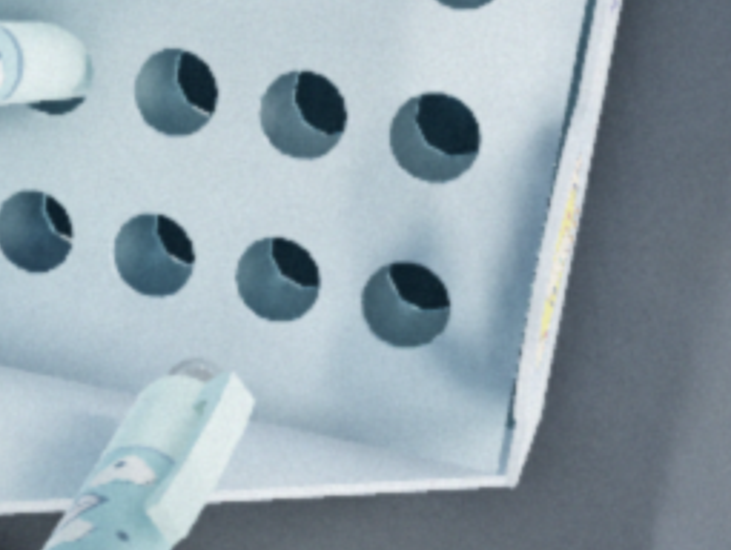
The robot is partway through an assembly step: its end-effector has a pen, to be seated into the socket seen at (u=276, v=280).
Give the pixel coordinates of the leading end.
(199, 386)
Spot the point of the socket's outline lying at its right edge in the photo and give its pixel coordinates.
(321, 284)
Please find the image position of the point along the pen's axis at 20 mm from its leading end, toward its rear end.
(169, 441)
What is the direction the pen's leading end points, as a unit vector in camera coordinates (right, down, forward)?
[0.23, -0.28, 0.93]
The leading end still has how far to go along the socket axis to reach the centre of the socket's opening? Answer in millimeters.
21.9 mm
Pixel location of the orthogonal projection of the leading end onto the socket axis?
(236, 321)
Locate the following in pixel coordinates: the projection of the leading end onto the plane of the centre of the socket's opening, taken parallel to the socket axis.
(241, 341)
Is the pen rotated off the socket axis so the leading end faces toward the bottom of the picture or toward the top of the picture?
up
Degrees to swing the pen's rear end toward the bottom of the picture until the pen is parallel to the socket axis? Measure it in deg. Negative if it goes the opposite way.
-1.8
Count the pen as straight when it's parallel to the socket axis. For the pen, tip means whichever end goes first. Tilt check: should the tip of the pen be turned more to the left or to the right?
right
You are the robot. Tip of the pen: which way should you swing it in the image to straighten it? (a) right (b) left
a
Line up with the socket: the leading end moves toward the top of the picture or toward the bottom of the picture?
up
